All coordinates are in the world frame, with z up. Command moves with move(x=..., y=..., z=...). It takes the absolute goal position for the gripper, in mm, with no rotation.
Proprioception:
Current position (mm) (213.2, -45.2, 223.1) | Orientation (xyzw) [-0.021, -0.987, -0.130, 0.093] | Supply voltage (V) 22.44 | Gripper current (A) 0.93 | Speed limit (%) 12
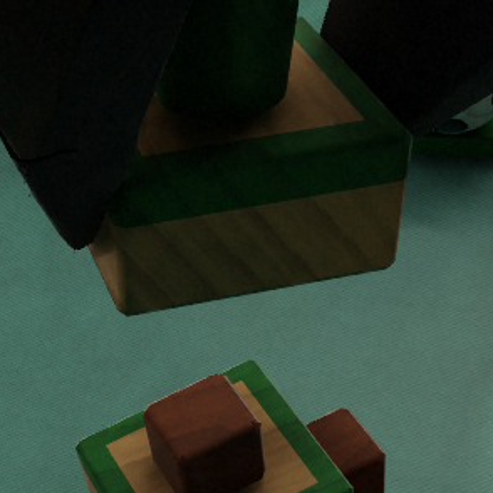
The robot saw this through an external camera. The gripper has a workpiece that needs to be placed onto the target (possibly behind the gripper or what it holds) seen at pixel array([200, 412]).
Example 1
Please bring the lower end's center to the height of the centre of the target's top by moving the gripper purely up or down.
move(x=213.2, y=-45.2, z=190.2)
